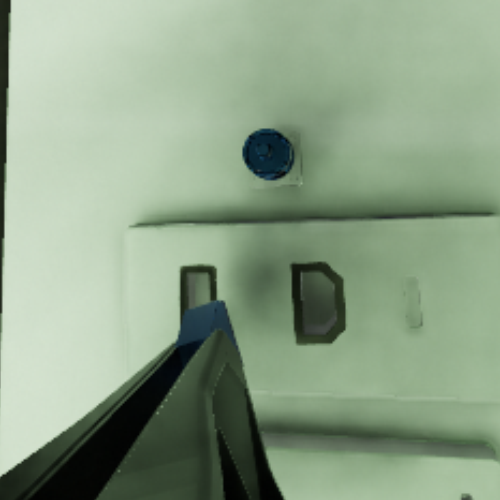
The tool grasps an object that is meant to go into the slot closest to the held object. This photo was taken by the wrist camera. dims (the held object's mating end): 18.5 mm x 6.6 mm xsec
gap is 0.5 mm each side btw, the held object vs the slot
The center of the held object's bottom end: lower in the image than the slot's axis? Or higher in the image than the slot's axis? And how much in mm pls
lower, 5.5 mm

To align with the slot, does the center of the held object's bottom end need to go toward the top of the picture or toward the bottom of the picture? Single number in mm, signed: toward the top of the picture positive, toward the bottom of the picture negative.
5.5

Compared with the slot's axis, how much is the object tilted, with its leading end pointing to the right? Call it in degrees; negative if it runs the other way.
1.9

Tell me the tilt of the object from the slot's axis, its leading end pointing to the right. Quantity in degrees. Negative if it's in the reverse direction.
1.9

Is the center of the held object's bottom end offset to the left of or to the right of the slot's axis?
right

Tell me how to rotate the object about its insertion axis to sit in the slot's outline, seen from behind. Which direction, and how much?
Clockwise, 16.6 degrees

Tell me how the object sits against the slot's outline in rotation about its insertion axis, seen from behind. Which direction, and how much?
Counterclockwise, 16.6 degrees

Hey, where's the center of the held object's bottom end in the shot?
[223, 336]

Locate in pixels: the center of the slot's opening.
[198, 305]

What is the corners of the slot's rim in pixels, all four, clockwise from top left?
[186, 273], [209, 273], [211, 337], [187, 337]

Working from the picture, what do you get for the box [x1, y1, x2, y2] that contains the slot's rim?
[186, 273, 211, 337]

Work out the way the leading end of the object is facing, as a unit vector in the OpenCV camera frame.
[0.22, 0.17, 0.96]

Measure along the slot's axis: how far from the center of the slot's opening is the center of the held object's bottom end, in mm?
11.8 mm

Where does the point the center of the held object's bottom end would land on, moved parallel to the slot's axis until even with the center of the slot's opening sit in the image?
[230, 325]
